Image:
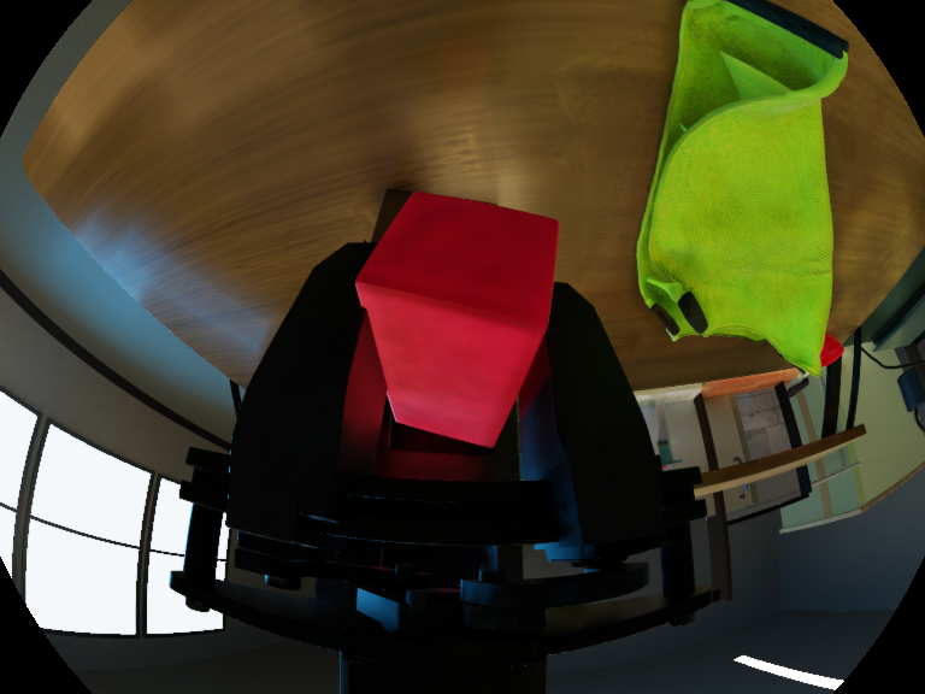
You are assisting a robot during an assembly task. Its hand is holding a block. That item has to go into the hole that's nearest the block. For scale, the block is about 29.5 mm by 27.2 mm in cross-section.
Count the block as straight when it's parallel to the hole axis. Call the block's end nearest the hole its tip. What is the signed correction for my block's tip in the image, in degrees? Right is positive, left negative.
-8°
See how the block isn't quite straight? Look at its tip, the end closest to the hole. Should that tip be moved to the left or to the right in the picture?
Left
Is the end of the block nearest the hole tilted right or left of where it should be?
right
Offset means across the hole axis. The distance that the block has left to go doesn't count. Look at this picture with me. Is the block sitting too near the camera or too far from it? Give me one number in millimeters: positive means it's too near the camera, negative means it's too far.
-3.4 mm
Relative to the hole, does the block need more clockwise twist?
No.
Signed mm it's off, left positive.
-1.9 mm
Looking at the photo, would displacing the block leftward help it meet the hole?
Yes
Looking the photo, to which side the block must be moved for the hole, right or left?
Left
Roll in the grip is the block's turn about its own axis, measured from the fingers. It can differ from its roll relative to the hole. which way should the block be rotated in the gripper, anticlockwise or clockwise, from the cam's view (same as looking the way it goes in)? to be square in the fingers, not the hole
anticlockwise
